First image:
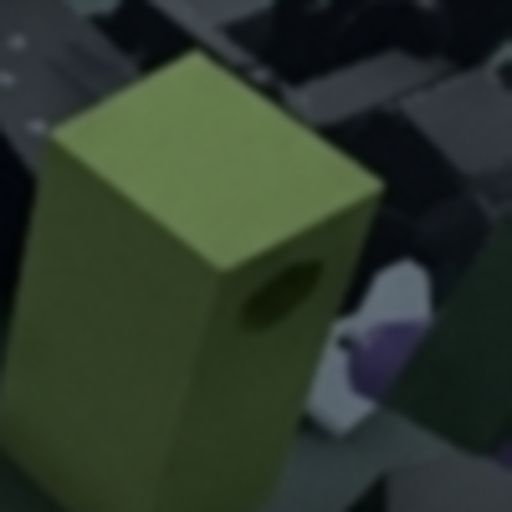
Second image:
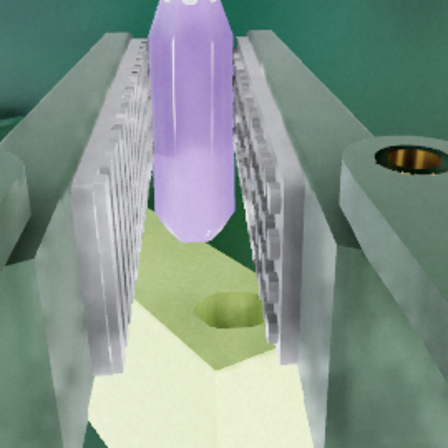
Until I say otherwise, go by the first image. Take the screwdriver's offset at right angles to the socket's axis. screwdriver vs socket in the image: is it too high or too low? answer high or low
high
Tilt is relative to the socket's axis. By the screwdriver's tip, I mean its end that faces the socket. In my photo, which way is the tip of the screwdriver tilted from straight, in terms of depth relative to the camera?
Away from the camera
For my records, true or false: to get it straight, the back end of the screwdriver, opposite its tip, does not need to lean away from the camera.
False
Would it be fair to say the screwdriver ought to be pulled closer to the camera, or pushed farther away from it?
pulled
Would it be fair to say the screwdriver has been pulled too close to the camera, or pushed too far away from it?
pushed
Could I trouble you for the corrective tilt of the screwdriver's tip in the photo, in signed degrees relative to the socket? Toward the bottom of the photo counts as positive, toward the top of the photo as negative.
-8.0°
